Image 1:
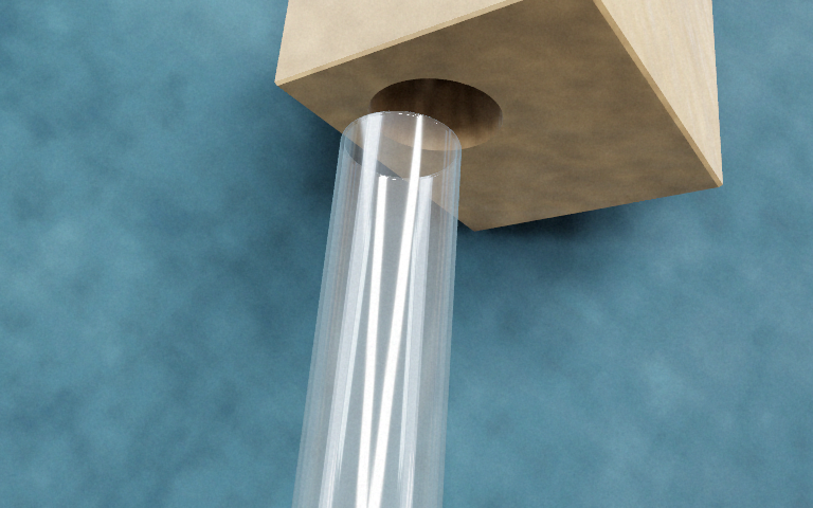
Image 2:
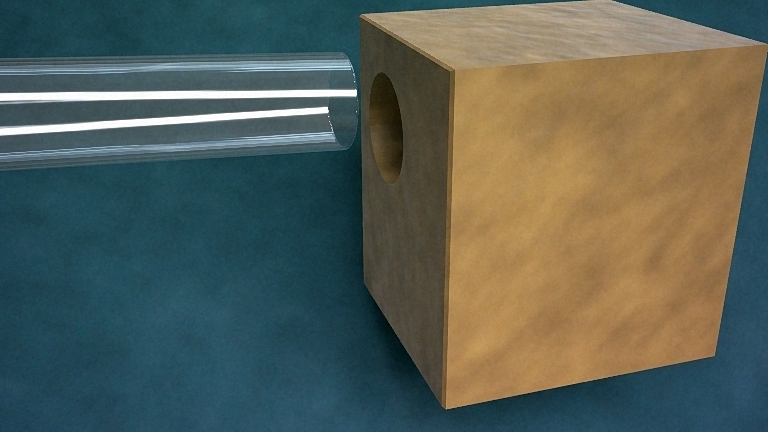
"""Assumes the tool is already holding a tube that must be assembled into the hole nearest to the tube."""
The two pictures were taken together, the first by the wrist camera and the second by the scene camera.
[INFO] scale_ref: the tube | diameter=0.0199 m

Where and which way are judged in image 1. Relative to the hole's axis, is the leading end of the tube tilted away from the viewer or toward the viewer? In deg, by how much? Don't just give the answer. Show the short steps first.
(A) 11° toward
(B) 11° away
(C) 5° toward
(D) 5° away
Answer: If it were straight, the tube would be seen about 61° from end-on
It's seen about 56° from end-on
Its tail end leans 61 - 56 = 5° toward the viewer, so its leading end points away from the viewer
Answer: D

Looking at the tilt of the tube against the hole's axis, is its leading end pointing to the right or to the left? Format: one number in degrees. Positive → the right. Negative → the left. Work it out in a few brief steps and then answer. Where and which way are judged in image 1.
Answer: Leading end at (401, 146)
50 mm back along its center line: (372, 450)
If it were straight, that would be at (369, 455)
The difference has a component of 3.8 px to the right
At about 7.17 px/mm, that's 3.8 / 7.17 = 0.5 mm
Its tail end leans asin(0.5 / 50) = 1° that way, so its leading end points to the left
Answer: -1

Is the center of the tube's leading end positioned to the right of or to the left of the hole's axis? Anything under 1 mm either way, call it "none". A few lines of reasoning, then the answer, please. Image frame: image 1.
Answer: Leading end at (401, 146), hole at (435, 117)
Gap along the axis ≈ 8.4 mm
Pushed straight in, it lands at (405, 102)
Its miss has a component of 30.9 px to the left
Scale that way ≈ 5.86 px/mm
Offset = 30.9 / 5.86 = 5.3 mm
Answer: left

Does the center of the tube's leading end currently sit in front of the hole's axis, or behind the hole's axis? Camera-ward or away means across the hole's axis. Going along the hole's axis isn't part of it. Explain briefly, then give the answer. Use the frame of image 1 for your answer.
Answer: Image 1: leading end at (401, 146), hole at (435, 117)
Image 2: leading end at (342, 101), hole at (385, 128)
Let g be the gap along the axis, d the offset away from image 1's camera, and s the offset to the right in image 1
s ≈ -5.3 mm
In image 1 it looks 5.2 mm out along the axis: 0.85 g + 0.52 d + 0.01 s = 5.2
In image 2 it looks -6.5 mm across the axis (down is positive): 0.58 d + 0.81 s = -6.5
Solving: g = 8.5 mm, d = -3.8 mm
Answer: in front
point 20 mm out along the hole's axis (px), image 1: (425, 222)
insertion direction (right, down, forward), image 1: [0.09, -0.93, 0.37]
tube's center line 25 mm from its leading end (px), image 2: (220, 106)
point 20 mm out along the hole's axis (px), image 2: (290, 138)
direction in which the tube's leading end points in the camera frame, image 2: [0.93, -0.09, 0.35]
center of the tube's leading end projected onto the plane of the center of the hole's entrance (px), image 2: (382, 97)

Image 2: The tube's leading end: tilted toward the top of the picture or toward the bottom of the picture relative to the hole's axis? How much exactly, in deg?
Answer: 3° down

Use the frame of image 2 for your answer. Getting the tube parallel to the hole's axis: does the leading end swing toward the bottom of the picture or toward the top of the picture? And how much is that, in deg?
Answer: 3° up
